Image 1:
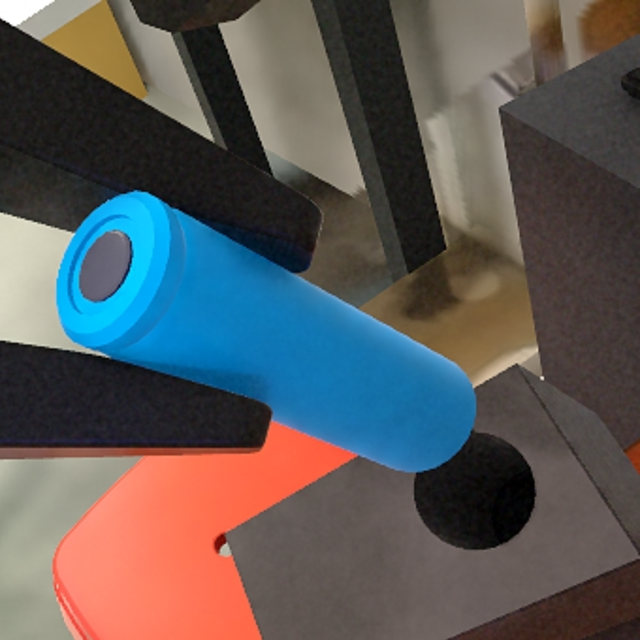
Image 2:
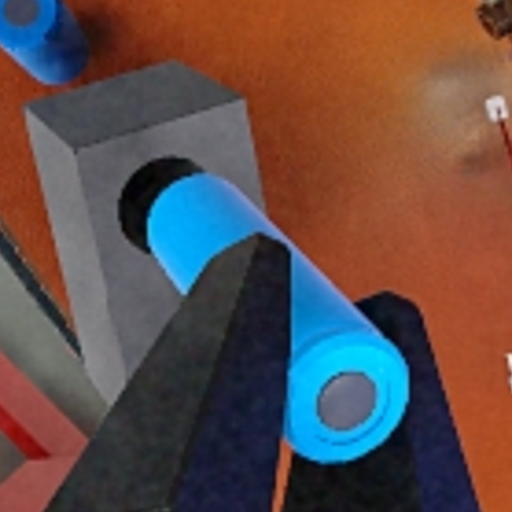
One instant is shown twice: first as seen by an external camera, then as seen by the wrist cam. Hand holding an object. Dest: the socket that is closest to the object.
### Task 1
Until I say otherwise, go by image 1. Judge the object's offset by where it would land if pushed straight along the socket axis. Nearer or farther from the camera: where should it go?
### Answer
farther
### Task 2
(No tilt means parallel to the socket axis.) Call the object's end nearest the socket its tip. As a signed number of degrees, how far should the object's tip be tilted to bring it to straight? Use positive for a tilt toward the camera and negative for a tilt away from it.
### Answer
-5°
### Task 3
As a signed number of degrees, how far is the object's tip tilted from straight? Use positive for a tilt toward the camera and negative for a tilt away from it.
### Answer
+5°
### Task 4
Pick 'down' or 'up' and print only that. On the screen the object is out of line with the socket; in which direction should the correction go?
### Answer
down
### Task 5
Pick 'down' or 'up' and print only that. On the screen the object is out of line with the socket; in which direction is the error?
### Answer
up
